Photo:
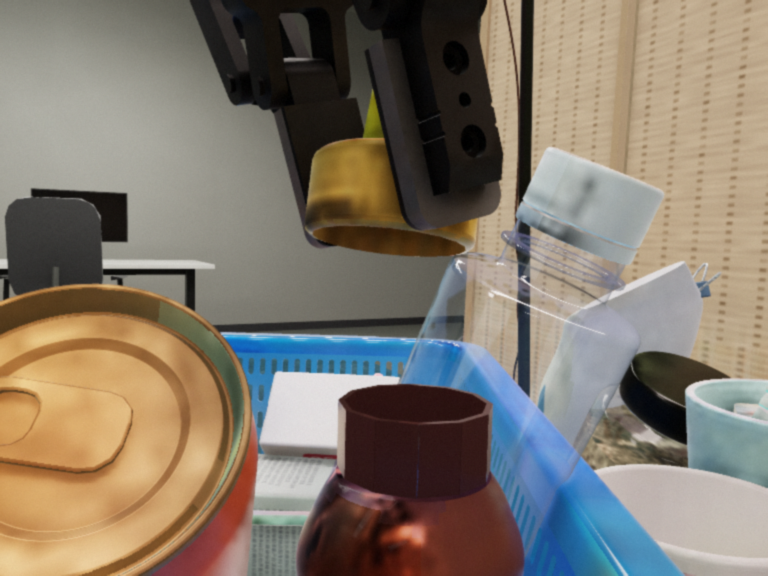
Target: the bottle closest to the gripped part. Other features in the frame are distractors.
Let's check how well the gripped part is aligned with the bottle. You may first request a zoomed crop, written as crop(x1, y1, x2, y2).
crop(180, 100, 520, 440)
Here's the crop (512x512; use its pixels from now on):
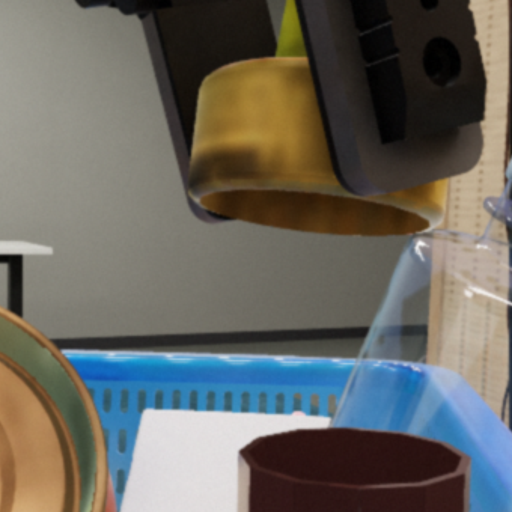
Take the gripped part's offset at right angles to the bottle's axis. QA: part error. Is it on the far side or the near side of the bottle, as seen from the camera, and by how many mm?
Far side, 9.5 mm
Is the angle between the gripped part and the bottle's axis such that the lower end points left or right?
Left
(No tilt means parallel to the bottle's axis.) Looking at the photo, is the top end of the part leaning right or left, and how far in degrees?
Right, 4°
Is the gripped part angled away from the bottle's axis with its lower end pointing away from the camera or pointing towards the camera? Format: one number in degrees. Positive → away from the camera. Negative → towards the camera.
-10
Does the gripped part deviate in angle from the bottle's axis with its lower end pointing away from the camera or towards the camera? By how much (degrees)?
Towards, 10°
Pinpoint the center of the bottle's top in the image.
(354, 453)
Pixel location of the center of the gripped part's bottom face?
(314, 215)
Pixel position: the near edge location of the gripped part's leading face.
(313, 189)
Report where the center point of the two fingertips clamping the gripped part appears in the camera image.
(317, 164)
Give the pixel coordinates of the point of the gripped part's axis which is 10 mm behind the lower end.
(321, 153)
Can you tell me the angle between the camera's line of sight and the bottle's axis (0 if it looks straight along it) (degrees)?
75°
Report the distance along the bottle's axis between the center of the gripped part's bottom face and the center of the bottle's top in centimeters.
3.60 cm
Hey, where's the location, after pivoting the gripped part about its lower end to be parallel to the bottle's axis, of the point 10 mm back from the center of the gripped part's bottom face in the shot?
(316, 151)
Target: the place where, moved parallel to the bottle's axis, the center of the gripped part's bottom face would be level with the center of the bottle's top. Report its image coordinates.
(309, 437)
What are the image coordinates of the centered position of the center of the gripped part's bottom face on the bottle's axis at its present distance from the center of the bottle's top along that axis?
(361, 216)
